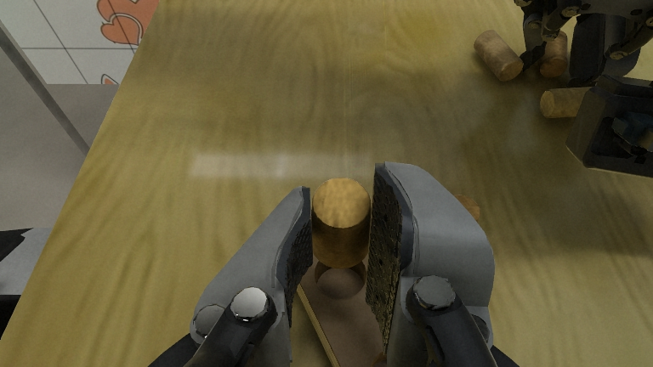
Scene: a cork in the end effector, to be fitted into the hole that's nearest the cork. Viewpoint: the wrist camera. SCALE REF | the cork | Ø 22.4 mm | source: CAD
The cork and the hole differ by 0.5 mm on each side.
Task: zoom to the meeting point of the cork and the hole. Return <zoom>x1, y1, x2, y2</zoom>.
<zoom>220, 140, 410, 330</zoom>
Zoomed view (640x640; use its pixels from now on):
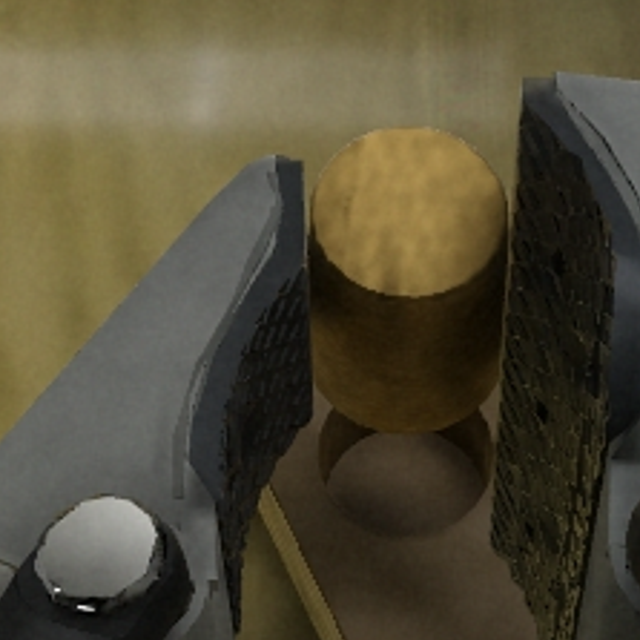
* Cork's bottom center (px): x=405, y=336
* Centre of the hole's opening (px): x=405, y=450
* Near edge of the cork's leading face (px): x=404, y=437
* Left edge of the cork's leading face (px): x=301, y=334
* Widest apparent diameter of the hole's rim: 177 px
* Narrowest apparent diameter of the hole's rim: 165 px
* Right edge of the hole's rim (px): x=494, y=452
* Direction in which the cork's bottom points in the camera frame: [0.02, 0.50, 0.86]
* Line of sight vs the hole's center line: 23.9 degrees
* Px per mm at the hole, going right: 7.5
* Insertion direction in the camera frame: [0.02, 0.59, 0.80]
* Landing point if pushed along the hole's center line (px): x=403, y=477
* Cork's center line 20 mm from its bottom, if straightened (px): x=406, y=237

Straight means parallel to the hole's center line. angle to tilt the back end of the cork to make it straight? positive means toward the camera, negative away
-6.3°

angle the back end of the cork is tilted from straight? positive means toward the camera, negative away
+6.3°

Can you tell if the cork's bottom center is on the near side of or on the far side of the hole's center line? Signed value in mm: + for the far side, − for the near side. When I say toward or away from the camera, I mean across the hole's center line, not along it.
-3.7

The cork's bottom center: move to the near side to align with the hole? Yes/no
No
